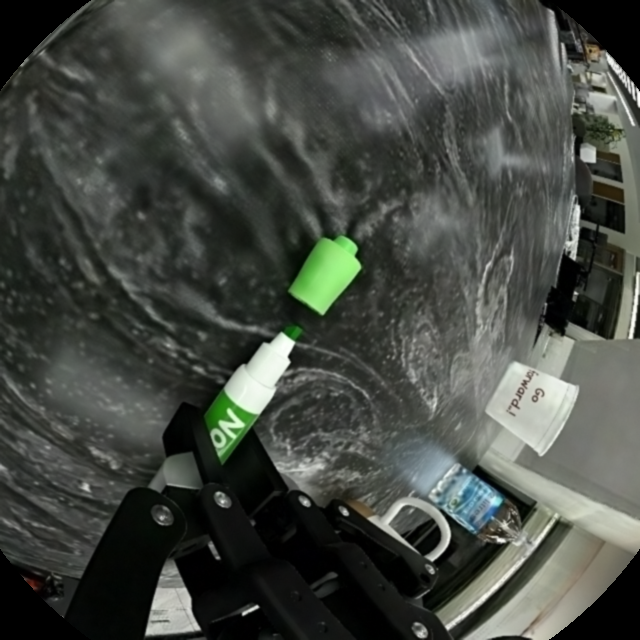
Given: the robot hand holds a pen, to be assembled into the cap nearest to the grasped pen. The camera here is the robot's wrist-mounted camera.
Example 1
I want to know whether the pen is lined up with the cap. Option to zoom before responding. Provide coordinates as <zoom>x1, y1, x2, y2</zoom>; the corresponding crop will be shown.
<zoom>220, 240, 380, 400</zoom>
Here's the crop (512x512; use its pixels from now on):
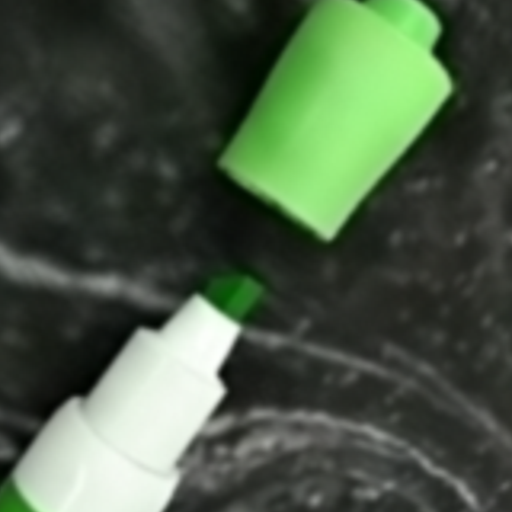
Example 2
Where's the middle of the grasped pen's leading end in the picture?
(249, 277)
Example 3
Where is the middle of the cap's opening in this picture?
(272, 203)
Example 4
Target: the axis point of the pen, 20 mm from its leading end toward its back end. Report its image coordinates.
(144, 420)
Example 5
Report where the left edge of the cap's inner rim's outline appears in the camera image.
(225, 171)
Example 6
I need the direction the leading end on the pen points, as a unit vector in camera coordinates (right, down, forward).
[0.59, -0.80, 0.06]
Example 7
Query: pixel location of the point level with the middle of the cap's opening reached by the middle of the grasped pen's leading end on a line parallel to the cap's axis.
(292, 216)
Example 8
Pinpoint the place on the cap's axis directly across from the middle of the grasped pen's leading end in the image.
(230, 263)
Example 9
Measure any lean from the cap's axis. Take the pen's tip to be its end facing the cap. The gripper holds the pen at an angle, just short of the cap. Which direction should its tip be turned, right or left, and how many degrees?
Left, 1.9 degrees
